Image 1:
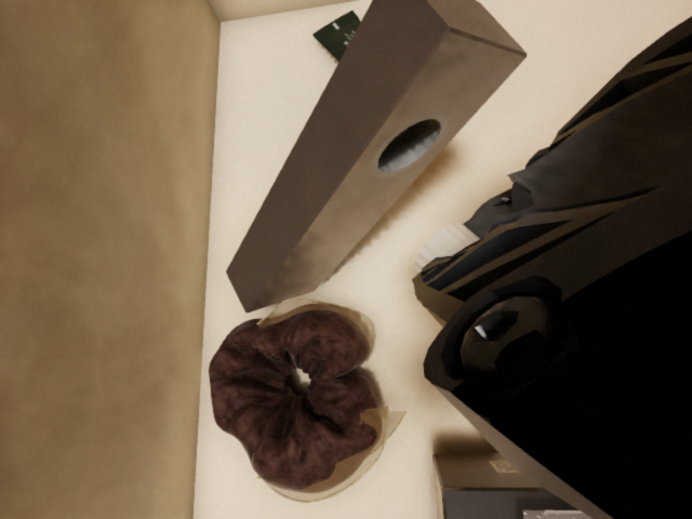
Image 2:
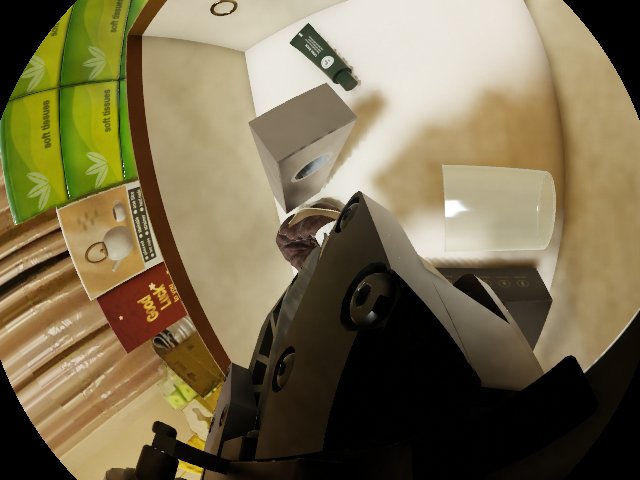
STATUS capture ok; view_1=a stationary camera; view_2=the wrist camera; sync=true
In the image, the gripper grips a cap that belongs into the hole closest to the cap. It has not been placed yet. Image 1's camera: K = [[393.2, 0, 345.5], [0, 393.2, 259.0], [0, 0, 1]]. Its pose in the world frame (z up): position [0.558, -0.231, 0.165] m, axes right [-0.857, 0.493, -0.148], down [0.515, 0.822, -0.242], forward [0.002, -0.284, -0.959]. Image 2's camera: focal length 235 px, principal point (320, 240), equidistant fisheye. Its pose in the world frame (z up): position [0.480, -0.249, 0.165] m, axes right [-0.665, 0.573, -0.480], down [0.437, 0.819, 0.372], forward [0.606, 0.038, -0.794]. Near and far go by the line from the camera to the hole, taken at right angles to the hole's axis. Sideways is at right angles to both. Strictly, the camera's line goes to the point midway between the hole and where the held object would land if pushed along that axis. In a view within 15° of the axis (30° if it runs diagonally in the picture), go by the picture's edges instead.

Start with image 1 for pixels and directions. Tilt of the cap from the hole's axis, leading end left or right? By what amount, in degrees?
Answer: left, 15 deg
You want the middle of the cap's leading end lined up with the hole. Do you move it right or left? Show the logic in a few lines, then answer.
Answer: Leading end at (441, 253), hole at (409, 147)
Gap along the axis ≈ 27.9 mm
Pushed straight in, it lands at (377, 159)
Its miss has a component of 33.0 px left
Scale that way ≈ 4.16 px/mm
Offset = 33.0 / 4.16 = 7.9 mm
Answer: right
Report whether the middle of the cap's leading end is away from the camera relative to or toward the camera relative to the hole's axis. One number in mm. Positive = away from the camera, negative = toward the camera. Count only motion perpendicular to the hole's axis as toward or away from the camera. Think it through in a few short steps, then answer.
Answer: Image 1: leading end at (441, 253), hole at (409, 147)
Image 2: leading end at (331, 230), hole at (312, 167)
Let g be the gap along the axis, d the offset away from image 1's camera, and s the offset to the right in image 1
s ≈ -7.9 mm
In image 1 it looks 22.9 mm out along the axis: 0.91 g + 0.42 d + 0.02 s = 22.9
In image 2 it looks -9.5 mm across the axis (right is positive): 0.69 d + 0.73 s = -9.5
Solving: g = 27.8 mm, d = -5.4 mm
Answer: -5.4
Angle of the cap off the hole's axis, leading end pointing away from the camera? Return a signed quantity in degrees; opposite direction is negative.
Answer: 22
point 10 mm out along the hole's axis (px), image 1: (431, 177)
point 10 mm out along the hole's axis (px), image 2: (325, 185)
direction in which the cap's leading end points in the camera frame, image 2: [-0.41, -0.82, 0.39]
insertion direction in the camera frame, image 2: [-0.57, -0.82, -0.04]
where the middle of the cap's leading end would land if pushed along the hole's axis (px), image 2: (295, 180)
